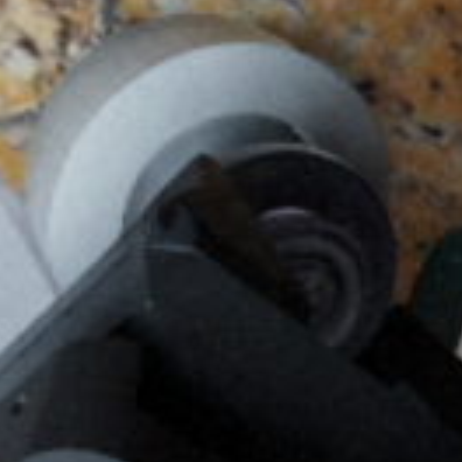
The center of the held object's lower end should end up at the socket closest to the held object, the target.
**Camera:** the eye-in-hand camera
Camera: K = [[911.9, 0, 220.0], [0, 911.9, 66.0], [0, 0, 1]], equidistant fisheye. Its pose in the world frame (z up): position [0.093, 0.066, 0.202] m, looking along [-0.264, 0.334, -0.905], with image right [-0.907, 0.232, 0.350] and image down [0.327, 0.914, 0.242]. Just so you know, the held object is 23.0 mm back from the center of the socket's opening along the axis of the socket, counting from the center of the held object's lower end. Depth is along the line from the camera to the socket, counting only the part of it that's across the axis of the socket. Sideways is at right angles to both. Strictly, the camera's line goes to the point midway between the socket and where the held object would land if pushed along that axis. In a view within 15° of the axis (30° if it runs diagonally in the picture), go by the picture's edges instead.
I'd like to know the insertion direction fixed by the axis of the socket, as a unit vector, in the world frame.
[0.00, 0.00, -1.00]
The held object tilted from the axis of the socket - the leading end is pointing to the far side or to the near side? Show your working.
Leading end at [273, 267]
10 mm back along its center line: [290, 280]
If it were straight, that would be at [294, 290]
The difference has a component of 9.5 px to the near side
At about 4.19 px/mm, that's 9.5 / 4.19 = 2.3 mm
Its back end leans asin(2.3 / 10) = 13° that way, so its leading end points to the far side
Answer: Far side
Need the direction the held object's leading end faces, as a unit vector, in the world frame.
[-0.03, 0.23, -0.97]
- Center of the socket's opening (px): [232, 223]
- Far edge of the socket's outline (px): [294, 289]
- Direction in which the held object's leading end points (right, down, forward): [-0.26, -0.03, 0.97]
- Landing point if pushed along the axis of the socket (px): [231, 222]
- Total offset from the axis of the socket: 0.3 mm
